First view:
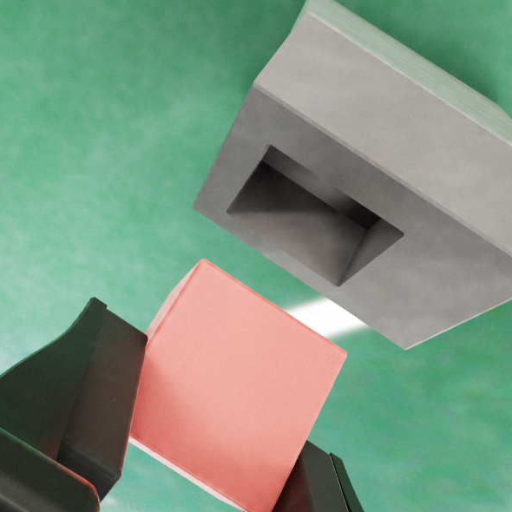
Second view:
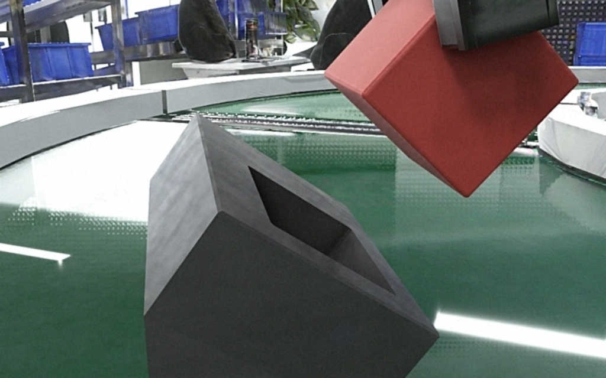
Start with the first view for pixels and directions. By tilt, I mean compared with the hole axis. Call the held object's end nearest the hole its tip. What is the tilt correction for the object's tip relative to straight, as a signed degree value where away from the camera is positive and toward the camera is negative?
+8°
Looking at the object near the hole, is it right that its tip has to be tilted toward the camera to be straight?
No
